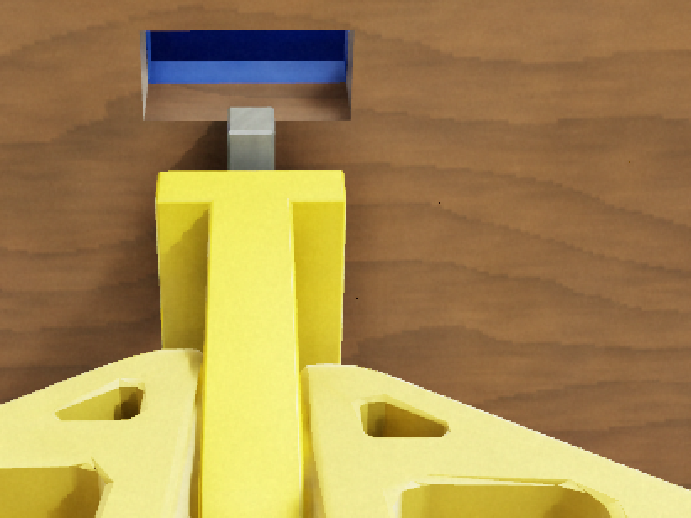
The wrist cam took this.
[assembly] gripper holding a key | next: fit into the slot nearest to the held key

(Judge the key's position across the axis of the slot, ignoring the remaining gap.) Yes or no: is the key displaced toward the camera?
No
